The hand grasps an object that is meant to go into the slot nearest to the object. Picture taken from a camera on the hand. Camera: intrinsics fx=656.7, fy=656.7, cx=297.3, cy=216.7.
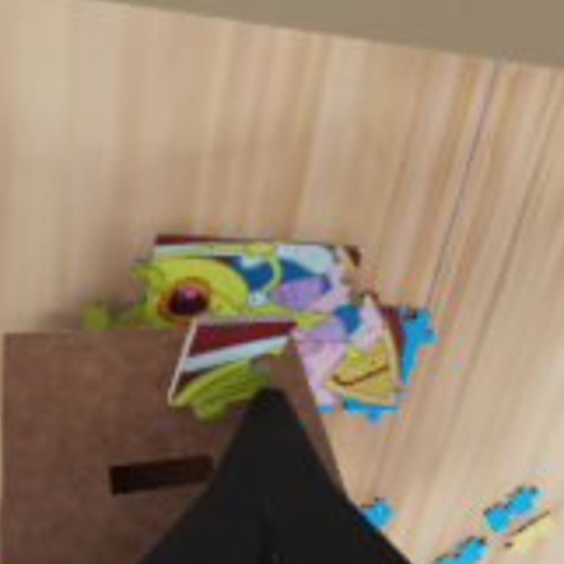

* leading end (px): (207, 413)
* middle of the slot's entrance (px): (163, 474)
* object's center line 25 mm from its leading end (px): (247, 318)
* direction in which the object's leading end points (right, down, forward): [-0.31, 0.73, 0.61]
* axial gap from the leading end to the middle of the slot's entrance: 17.1 mm
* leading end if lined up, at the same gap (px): (182, 423)
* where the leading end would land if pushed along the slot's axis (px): (186, 463)
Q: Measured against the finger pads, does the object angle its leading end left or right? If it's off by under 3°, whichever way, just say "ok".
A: left
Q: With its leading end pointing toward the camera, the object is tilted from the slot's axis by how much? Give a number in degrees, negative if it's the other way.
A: +0.7
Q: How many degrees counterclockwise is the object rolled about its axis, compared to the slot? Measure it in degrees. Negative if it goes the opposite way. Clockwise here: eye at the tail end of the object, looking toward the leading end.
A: +0.2
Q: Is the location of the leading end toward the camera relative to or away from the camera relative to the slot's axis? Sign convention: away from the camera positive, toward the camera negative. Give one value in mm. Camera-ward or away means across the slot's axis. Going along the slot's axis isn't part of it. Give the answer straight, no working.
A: +3.4
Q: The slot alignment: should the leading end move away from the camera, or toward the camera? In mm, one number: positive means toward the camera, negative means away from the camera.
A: +3.4
